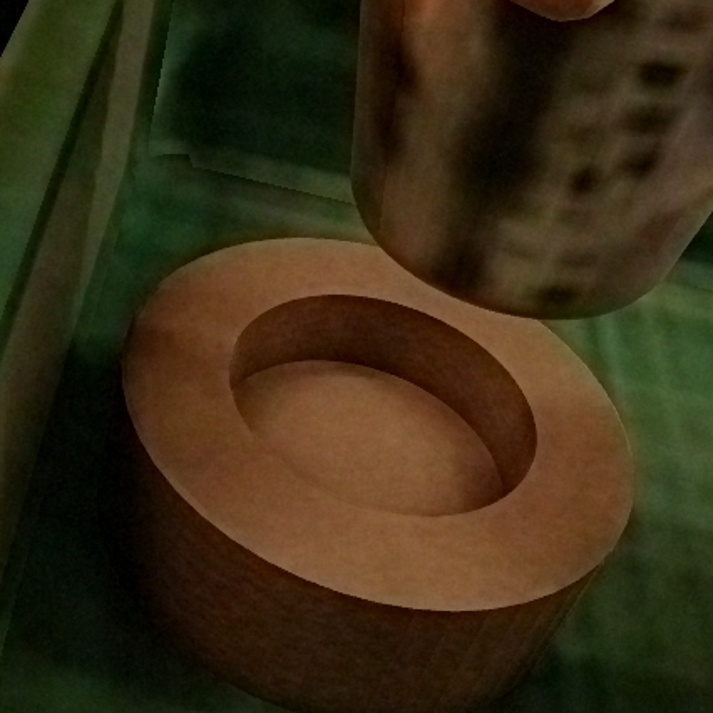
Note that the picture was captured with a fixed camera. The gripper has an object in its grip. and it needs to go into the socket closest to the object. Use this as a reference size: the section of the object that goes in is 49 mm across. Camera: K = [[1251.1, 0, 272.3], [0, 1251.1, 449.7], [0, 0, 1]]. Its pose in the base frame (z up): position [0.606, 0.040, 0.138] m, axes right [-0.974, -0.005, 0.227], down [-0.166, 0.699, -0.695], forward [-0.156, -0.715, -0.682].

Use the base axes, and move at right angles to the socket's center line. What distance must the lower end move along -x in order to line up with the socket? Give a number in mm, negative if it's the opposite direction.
-3

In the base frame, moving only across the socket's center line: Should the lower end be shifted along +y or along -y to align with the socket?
-y

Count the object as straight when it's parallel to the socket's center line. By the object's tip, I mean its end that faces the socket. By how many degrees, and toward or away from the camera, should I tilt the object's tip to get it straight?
4 degrees, toward the camera.

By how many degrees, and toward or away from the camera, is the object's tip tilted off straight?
4 degrees, away from the camera.

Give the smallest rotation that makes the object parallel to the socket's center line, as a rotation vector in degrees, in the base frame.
[3, -4, 0]

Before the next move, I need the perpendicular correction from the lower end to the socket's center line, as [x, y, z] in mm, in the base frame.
[2.7, -13.1, 0.0]

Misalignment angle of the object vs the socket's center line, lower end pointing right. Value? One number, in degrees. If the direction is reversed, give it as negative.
3

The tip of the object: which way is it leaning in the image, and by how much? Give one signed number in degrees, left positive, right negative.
-3°

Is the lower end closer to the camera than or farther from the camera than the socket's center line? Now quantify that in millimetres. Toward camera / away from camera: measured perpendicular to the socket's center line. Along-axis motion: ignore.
12 mm closer

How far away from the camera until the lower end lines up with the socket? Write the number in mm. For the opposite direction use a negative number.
12

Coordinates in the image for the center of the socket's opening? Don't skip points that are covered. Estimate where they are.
[385, 396]

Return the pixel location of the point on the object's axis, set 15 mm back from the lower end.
[541, 125]

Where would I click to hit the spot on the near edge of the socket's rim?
[340, 498]

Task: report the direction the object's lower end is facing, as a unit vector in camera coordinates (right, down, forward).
[-0.15, 0.67, 0.73]

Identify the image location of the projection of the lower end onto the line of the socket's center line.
[477, 163]

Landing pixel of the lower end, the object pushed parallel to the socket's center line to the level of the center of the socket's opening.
[406, 453]
